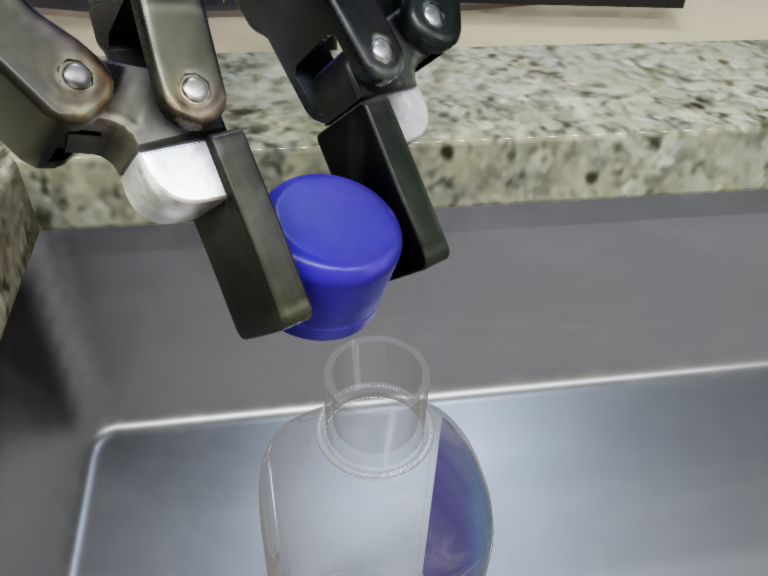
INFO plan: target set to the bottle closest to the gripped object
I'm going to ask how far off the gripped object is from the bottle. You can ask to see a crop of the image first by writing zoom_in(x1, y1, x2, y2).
zoom_in(70, 120, 460, 510)
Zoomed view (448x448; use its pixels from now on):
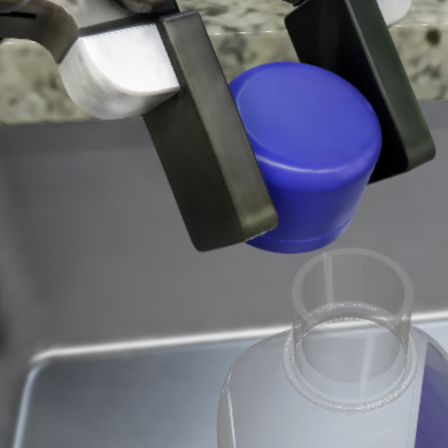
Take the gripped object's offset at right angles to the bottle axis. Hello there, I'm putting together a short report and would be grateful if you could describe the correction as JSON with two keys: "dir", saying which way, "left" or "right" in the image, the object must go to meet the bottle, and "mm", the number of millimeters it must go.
{"dir": "right", "mm": 14.6}
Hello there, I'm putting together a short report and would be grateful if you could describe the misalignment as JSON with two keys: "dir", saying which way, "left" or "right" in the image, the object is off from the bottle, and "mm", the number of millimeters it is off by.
{"dir": "left", "mm": 14.6}
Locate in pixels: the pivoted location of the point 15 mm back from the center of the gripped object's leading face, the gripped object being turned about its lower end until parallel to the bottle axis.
x=278, y=129
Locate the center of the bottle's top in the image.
x=352, y=290
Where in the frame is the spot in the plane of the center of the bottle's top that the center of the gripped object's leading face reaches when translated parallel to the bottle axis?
x=283, y=266
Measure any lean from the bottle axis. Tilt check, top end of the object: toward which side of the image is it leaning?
Right
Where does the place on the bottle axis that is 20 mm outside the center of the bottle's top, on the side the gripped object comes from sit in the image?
x=356, y=220
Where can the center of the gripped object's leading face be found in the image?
x=280, y=191
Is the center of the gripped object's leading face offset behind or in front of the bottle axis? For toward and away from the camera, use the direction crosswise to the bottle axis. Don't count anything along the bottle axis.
behind
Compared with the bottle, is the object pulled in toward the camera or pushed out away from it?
Pushed out
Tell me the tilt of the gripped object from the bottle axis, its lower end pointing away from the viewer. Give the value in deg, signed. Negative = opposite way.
9
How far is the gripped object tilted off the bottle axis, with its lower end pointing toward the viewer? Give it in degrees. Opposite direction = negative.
-9
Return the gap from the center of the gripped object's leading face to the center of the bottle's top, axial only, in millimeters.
21.2
